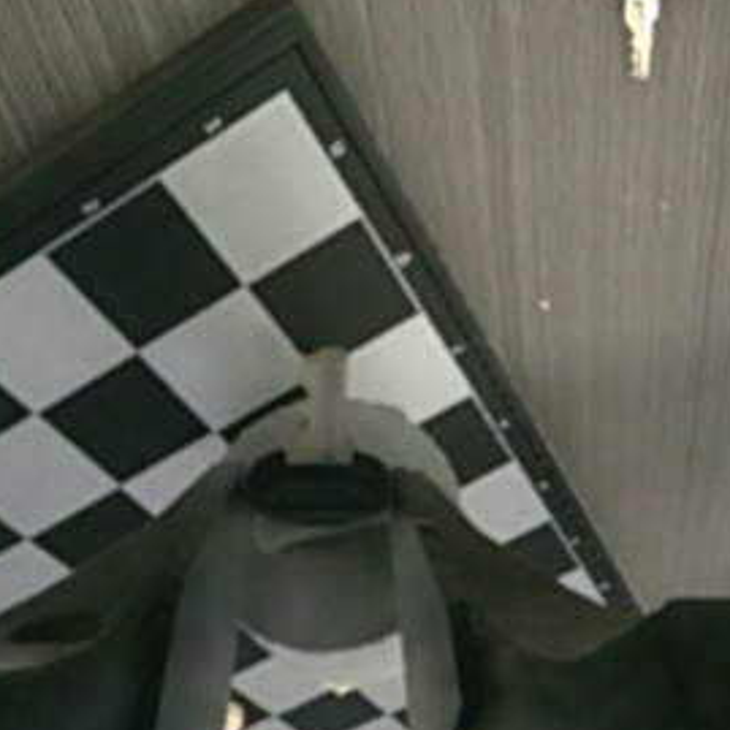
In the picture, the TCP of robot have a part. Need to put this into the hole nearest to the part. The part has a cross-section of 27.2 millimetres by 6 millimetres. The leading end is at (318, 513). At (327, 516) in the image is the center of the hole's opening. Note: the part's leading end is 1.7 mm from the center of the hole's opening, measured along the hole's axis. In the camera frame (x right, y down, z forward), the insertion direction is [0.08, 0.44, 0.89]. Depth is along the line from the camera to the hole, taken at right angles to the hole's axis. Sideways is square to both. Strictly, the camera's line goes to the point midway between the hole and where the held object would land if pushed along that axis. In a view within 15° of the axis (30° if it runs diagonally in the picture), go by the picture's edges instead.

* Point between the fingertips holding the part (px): (318, 458)
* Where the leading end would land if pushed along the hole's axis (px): (320, 515)
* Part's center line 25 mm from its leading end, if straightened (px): (300, 467)

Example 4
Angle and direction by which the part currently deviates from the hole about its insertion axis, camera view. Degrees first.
11° clockwise

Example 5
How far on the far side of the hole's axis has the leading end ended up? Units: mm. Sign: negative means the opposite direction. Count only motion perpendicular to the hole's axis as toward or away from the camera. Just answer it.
+1

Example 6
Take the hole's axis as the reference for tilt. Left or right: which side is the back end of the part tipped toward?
Right

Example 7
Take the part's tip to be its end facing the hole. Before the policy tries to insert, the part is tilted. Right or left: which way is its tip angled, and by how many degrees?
Left, 7 degrees
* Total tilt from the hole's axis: 7°
